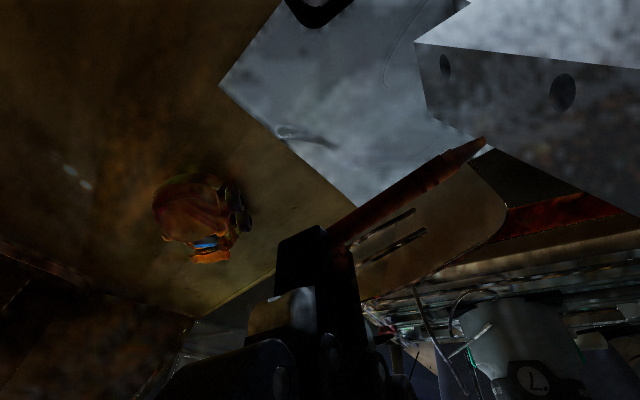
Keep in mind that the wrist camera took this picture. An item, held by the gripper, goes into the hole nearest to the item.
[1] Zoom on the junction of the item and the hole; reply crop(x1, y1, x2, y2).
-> crop(370, 0, 620, 250)
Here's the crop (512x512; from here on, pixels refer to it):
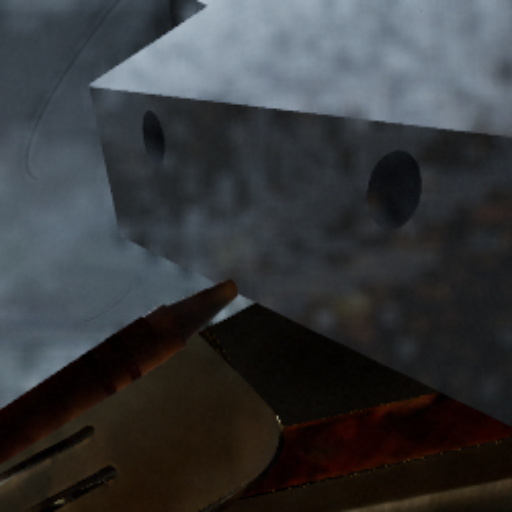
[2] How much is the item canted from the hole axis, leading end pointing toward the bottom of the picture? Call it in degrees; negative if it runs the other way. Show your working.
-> Leading end at (234, 287)
30 mm back along its center line: (75, 389)
If it were straight, that would be at (76, 382)
The difference has a component of 5.8 px toward the bottom of the picture
At about 5.72 px/mm, that's 5.8 / 5.72 = 1.0 mm
Its tail end leans asin(1.0 / 30) = 2° that way, so its leading end points toward the top of the picture
Final answer: -2
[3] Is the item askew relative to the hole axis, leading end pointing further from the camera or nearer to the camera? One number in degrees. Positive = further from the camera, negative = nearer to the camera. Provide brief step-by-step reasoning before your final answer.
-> If it were straight, the item would be seen about 60° from end-on
It's seen about 71° from end-on
Its tail end leans 71 - 60 = 11° further from the camera, so its leading end points nearer to the camera
Final answer: -11
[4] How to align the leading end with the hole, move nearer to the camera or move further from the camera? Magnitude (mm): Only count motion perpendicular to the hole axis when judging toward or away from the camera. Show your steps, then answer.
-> Leading end at (234, 287), hole at (392, 192)
Gap along the axis ≈ 28.6 mm
Pushed straight in, it lands at (394, 190)
Its miss has a component of 2.2 px nearer to the camera
Scale that way ≈ 6.03 px/mm
Offset = 2.2 / 6.03 = 0.4 mm
Final answer: 0.4 mm further
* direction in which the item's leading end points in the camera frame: [0.79, -0.56, -0.26]
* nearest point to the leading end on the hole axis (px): (233, 288)
